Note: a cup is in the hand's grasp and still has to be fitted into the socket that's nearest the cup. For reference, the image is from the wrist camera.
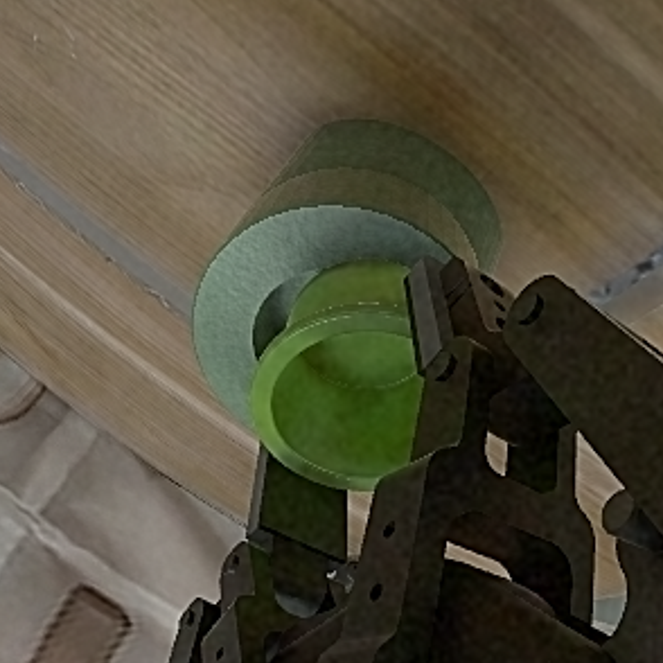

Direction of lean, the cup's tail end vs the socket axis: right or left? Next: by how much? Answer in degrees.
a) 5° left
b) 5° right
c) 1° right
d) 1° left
b
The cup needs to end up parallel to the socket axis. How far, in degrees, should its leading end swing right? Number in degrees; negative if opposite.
5
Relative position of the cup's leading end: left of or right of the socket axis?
right
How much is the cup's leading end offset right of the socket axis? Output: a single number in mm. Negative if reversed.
7.0
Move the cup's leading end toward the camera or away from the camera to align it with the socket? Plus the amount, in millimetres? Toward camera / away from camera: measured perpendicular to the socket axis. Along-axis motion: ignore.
away, 10.9 mm
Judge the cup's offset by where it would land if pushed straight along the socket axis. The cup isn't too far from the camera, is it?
No, it isn't.
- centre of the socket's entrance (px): (336, 346)
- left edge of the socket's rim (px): (252, 328)
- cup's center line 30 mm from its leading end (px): (368, 398)
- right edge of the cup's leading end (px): (443, 336)
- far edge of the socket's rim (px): (323, 414)
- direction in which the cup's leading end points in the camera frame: [0.01, -0.32, 0.95]
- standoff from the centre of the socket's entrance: 4.8 mm
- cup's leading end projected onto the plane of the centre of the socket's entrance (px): (369, 317)
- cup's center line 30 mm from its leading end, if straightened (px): (357, 390)
